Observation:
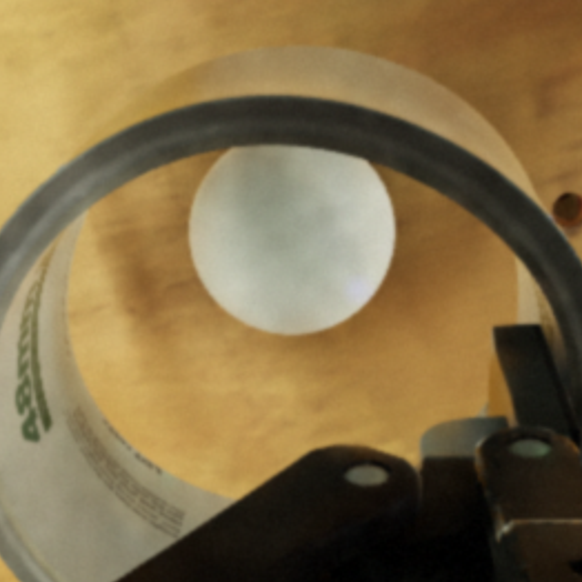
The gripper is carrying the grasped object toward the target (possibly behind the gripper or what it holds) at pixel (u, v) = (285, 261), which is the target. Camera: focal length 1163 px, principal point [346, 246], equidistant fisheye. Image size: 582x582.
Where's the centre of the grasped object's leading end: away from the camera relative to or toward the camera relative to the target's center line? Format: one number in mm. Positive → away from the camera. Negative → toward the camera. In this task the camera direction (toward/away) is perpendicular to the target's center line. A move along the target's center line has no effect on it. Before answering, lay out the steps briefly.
Leading end at [287, 304], target at [285, 261]
Gap along the axis ≈ 9.5 mm
Pushed straight on, it lands at [290, 286]
Its miss has a component of 23.3 px away from the camera
Scale that way ≈ 5.32 px/mm
Offset = 23.3 / 5.32 = 4.4 mm
Answer: +4.4
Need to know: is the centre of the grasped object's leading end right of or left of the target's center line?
Right
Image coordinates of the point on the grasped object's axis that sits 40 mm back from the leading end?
[271, 401]
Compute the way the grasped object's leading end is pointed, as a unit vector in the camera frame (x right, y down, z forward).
[0.01, -0.29, 0.96]
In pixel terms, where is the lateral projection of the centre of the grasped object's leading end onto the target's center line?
[282, 278]
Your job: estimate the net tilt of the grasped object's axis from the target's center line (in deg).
0°
